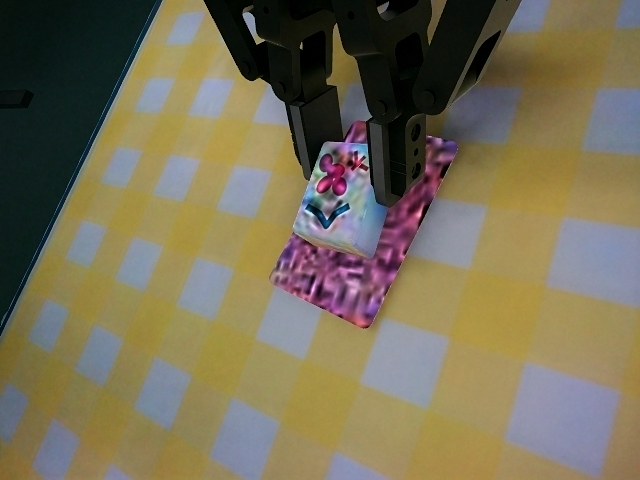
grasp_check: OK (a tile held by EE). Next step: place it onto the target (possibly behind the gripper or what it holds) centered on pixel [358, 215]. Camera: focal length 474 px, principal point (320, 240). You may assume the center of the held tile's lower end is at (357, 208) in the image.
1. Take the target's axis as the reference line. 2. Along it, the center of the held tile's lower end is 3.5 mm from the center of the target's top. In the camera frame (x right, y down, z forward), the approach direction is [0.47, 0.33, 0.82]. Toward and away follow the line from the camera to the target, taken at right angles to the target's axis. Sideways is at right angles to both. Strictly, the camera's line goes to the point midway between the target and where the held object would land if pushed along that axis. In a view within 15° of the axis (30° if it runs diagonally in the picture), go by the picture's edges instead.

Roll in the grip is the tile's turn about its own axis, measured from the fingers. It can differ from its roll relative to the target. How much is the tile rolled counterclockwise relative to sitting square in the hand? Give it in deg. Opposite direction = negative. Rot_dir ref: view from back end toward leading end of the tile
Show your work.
Across its leading end, its midline runs from (342, 253) to (372, 164)
Square in the fingers, that would run from (336, 251) to (378, 165)
So it's rolled about 9° counterclockwise
Final answer: 9

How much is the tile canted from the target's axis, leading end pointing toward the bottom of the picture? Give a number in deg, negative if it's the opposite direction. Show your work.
Leading end at (357, 208)
20 mm back along its center line: (337, 189)
If it were straight, that would be at (337, 188)
The difference has a component of 0.4 px toward the bottom of the picture
At about 2.5 px/mm, that's 0.4 / 2.5 = 0.2 mm
Its back end leans asin(0.2 / 20) = 1° that way, so its leading end points toward the top of the picture
Final answer: -1

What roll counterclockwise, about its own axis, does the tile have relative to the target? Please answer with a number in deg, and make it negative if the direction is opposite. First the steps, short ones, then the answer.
Across its leading end, its midline runs from (342, 253) to (372, 164)
Matched to the target, that would run from (336, 251) to (379, 165)
So it's rolled about 9° counterclockwise
Final answer: 9

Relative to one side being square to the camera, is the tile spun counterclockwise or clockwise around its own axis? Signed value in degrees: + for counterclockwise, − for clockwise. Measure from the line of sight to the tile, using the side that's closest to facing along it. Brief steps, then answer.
Across its leading end, its midline runs from (342, 253) to (372, 164)
Square to the camera, that would run from (324, 243) to (391, 171)
So it's rolled about 29° counterclockwise
Final answer: 29

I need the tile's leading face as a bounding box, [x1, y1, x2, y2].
[313, 161, 403, 260]

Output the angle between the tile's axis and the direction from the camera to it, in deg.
34

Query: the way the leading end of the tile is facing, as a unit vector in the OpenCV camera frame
[0.47, 0.32, 0.82]

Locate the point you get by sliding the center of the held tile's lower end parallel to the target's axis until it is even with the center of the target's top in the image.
(360, 211)

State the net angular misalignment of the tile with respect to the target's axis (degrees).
1
